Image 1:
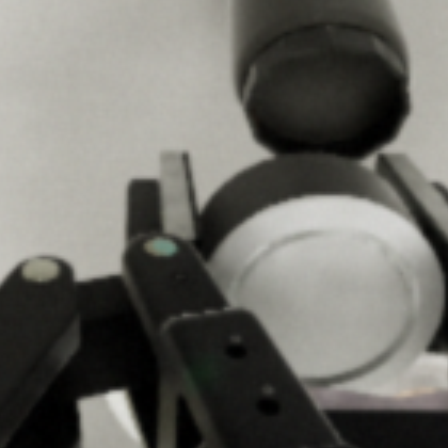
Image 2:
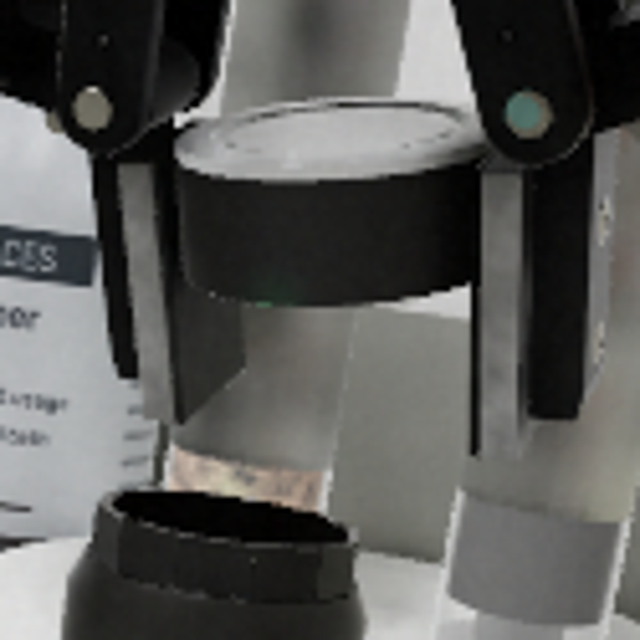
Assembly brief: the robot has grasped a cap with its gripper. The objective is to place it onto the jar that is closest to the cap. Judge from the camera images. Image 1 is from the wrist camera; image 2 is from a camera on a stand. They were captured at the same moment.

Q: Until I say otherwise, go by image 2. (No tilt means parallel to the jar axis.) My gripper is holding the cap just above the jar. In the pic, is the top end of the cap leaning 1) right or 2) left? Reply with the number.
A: 2
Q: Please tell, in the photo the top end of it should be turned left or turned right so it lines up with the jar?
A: right
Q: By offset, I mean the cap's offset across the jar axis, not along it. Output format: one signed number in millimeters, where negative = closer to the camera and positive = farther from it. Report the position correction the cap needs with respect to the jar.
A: -1.8
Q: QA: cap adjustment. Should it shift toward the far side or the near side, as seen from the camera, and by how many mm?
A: Near side, 1.8 mm
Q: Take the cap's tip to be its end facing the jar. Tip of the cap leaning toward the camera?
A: No
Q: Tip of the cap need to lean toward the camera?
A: Yes
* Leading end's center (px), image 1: (299, 250)
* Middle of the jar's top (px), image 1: (326, 110)
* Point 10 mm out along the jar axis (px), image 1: (332, 141)
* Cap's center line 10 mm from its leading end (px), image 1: (311, 283)
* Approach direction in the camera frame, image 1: [0.08, -0.60, 0.79]
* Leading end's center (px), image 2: (343, 260)
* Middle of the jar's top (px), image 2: (228, 516)
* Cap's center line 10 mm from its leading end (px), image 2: (341, 182)
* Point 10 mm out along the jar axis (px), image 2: (239, 442)
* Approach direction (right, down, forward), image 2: [-0.13, 0.97, 0.23]
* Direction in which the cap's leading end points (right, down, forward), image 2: [0.08, 0.89, 0.44]
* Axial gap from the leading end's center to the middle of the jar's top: 35.0 mm
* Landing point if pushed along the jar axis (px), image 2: (302, 525)
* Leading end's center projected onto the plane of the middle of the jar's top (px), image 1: (284, 125)
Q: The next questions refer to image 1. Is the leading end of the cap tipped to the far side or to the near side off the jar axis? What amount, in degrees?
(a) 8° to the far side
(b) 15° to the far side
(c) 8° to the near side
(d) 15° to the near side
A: b
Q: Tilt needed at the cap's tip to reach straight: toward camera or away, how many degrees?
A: Toward, 15°
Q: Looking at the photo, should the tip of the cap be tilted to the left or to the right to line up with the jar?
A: To the right.
